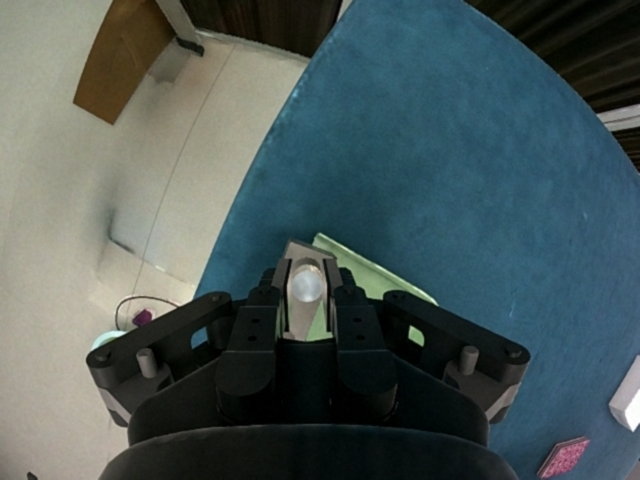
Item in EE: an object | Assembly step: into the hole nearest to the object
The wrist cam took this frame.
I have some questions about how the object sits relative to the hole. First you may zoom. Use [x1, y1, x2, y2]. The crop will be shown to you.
[250, 220, 350, 320]
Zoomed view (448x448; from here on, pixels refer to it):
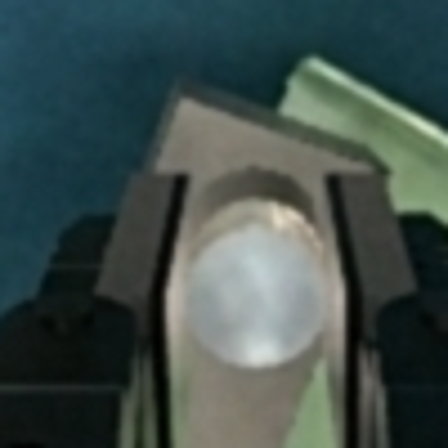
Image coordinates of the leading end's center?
(255, 264)
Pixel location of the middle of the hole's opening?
(253, 236)
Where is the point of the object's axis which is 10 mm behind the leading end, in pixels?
(255, 284)
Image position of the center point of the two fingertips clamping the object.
(258, 275)
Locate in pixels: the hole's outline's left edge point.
(183, 237)
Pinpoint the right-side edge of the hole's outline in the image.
(323, 235)
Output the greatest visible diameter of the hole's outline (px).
141
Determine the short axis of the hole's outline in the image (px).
136
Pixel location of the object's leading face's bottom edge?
(255, 329)
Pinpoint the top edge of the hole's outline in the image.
(253, 167)
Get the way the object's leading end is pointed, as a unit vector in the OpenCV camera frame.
[-0.04, -0.10, 0.99]
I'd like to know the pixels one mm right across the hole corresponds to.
7.2
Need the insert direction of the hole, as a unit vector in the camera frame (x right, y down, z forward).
[-0.10, -0.10, 0.99]
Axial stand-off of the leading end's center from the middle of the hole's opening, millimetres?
Unclear from nearly end-on: about 21 to 42 mm. A look from the side would settle it.
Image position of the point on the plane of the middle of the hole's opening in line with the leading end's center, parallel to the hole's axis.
(241, 216)
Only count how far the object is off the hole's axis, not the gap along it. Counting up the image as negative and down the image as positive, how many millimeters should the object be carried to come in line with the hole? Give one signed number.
+3 mm
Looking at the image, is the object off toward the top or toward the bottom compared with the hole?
It's off toward the top of the image.
